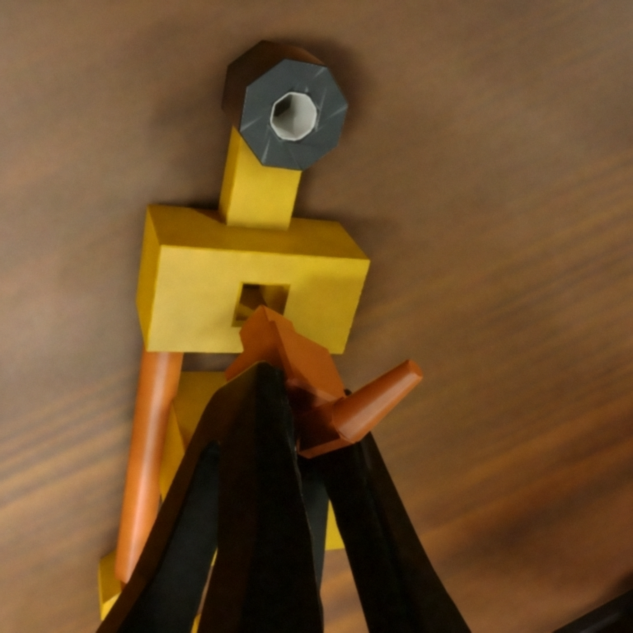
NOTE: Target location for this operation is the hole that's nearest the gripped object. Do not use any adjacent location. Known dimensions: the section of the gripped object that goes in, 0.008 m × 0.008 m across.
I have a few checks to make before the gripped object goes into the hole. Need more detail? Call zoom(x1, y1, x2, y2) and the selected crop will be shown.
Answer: zoom(150, 280, 330, 460)
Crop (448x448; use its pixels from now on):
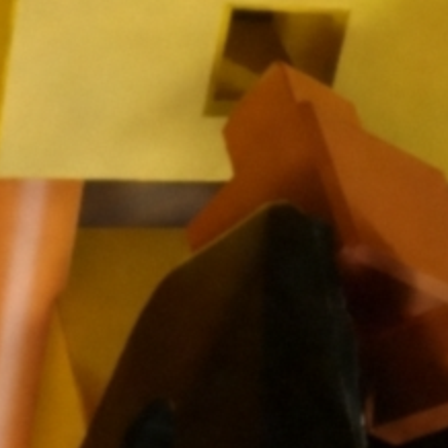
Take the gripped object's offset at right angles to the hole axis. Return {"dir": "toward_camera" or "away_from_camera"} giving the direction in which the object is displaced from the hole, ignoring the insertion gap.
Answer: {"dir": "away_from_camera"}
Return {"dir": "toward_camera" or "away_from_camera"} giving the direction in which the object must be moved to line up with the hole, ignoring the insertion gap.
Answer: {"dir": "toward_camera"}
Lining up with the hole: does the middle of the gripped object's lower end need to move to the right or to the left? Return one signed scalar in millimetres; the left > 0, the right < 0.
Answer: -1
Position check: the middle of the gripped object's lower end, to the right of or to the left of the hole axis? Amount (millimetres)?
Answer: 1 mm left
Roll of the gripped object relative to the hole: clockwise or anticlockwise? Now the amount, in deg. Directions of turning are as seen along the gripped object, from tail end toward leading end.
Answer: 26 degrees clockwise
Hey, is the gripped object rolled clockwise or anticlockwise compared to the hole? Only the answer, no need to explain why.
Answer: Clockwise
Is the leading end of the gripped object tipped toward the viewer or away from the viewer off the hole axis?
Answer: Toward
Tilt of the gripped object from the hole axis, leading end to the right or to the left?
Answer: Right
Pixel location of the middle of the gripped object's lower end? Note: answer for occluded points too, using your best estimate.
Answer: (281, 96)
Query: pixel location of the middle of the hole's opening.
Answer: (276, 63)
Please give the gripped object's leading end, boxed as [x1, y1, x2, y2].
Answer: [223, 50, 337, 140]
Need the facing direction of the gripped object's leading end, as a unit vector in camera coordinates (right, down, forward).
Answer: [-0.26, -0.60, 0.76]
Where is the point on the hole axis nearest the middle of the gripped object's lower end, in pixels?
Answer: (283, 78)
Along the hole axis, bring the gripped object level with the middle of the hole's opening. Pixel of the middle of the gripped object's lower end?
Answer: (273, 81)
